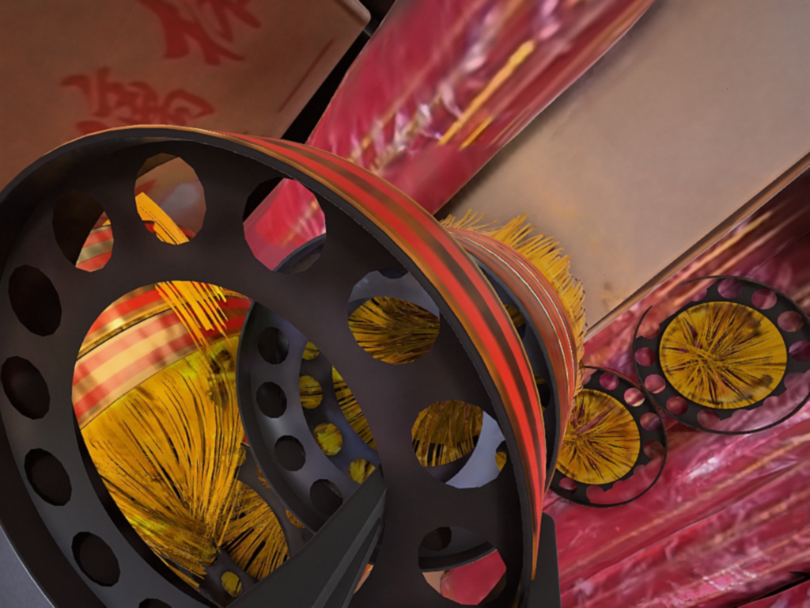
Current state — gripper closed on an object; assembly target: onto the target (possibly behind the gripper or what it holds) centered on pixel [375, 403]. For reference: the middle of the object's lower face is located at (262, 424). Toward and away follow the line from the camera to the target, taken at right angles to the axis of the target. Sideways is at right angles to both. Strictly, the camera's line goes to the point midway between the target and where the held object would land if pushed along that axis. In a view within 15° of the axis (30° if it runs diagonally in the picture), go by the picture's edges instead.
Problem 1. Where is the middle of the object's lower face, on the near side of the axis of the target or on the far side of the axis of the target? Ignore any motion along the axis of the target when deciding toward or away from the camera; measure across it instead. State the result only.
Near side
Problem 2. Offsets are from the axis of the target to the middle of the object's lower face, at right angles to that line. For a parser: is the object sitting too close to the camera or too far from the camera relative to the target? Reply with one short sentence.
It is too close to the camera.
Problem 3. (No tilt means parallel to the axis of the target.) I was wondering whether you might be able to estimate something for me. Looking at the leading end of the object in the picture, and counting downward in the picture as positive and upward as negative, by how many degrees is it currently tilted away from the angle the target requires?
-8°
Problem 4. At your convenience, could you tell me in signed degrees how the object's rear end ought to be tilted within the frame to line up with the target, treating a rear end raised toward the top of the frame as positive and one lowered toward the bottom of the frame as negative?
+8°
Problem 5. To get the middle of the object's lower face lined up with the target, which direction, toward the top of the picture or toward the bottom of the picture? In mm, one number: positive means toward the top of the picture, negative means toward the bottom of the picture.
-14.9
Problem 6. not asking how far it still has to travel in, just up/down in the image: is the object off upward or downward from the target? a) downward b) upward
b
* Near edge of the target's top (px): (528, 312)
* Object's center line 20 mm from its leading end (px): (217, 459)
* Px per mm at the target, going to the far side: 1.8
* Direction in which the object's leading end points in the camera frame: [0.33, -0.24, 0.91]
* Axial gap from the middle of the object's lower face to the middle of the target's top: 81.5 mm
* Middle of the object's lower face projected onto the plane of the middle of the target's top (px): (378, 363)
